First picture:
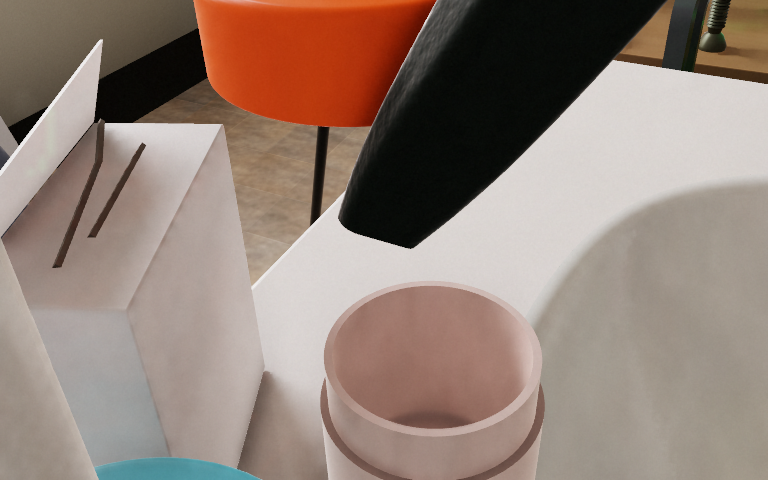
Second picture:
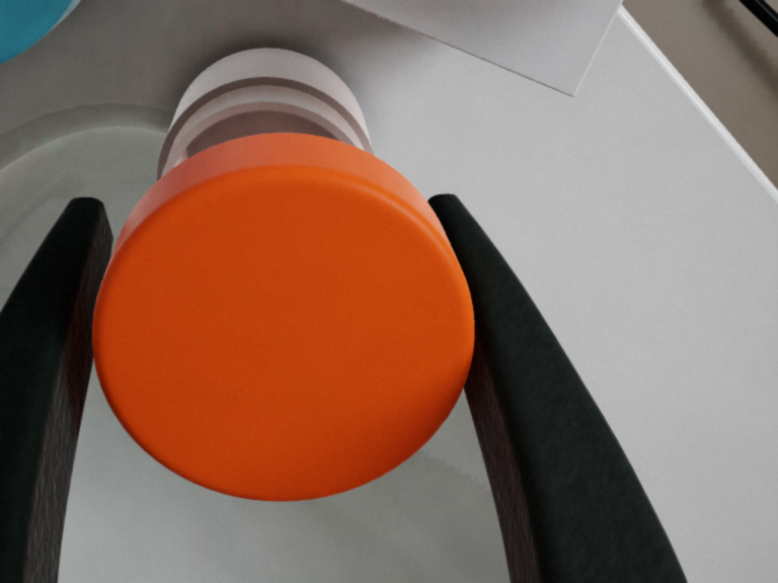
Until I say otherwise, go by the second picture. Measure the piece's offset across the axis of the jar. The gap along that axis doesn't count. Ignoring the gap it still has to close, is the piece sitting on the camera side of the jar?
Yes

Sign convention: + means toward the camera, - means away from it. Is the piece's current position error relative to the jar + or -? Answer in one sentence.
The error is +.

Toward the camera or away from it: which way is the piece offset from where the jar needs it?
Toward

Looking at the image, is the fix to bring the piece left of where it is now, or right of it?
The fix is to bring it left.

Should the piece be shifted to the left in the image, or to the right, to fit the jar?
It should be shifted to the left.

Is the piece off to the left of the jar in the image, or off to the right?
It's off to the right.
